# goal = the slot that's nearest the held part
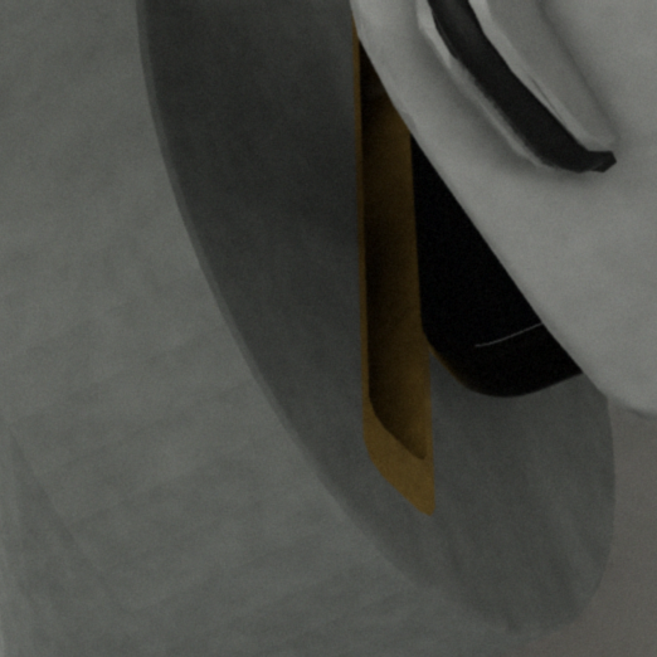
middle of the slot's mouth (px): (391, 232)
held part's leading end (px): (424, 210)
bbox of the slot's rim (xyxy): [357, 9, 427, 468]
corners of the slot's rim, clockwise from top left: (357, 9), (411, 66), (427, 468), (369, 413)
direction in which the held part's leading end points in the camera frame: [-0.85, 0.35, 0.40]
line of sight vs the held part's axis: 69.8°
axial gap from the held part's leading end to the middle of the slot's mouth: 6 mm
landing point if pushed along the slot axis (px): (385, 228)
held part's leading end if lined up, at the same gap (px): (430, 214)
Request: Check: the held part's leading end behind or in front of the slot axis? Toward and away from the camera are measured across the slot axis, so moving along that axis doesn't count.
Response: in front
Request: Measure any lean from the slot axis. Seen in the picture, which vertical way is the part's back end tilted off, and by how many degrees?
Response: Down, 2.0°
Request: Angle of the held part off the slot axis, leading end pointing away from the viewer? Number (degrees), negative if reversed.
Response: -2.5
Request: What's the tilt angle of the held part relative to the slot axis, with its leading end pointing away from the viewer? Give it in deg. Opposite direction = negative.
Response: -2.5
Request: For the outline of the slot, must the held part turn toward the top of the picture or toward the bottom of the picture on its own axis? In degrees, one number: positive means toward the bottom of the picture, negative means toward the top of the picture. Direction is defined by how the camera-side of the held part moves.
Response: -1.2
